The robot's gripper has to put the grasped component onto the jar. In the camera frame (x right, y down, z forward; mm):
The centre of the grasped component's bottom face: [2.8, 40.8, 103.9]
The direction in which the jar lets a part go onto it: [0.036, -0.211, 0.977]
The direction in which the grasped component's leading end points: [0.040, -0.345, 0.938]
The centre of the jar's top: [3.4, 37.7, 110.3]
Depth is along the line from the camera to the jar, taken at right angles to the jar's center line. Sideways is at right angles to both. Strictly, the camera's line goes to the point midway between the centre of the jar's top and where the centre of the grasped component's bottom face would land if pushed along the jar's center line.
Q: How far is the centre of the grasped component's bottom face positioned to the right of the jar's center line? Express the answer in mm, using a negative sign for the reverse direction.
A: 0

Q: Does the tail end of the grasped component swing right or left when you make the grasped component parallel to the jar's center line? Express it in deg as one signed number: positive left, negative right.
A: 0

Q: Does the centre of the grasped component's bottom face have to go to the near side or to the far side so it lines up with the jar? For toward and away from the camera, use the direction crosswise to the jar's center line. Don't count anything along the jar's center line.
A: Near side

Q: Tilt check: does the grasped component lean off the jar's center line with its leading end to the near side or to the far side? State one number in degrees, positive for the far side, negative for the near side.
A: -8
